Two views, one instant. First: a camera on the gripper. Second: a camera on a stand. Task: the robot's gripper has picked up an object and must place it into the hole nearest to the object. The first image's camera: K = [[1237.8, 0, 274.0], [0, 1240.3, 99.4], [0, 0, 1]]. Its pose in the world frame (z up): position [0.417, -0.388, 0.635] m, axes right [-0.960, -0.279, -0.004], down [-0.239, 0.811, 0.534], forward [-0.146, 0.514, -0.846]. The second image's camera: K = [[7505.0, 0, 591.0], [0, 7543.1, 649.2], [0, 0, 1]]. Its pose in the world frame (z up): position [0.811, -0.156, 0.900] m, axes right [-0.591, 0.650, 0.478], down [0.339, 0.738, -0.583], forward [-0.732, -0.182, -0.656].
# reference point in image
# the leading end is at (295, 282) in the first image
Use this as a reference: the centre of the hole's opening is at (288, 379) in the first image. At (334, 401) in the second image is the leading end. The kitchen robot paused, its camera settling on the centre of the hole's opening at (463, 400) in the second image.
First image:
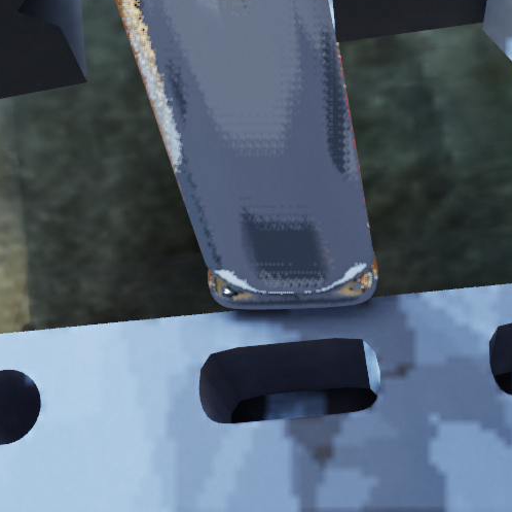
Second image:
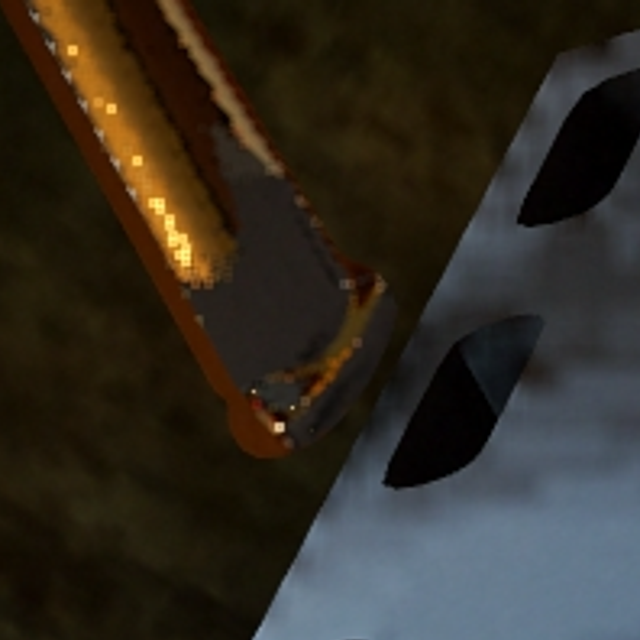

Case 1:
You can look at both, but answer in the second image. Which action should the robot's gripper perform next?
Roll the object 3.4° anticlockwise, as seen from its back end. Move the object 8.7 mm to the right and 8.0 mm nearer to the camera. Then guide it straight in.
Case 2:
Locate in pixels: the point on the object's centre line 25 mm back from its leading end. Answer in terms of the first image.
(278, 213)
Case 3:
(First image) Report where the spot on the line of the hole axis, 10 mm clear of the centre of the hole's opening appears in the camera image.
(280, 360)
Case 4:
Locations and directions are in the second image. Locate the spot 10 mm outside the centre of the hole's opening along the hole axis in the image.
(404, 297)
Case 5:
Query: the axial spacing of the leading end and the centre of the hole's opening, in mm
1.8 mm
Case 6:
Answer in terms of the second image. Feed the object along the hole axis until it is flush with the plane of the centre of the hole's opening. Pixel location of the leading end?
(345, 419)
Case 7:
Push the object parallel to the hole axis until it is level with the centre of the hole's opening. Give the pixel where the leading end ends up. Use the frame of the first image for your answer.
(297, 286)
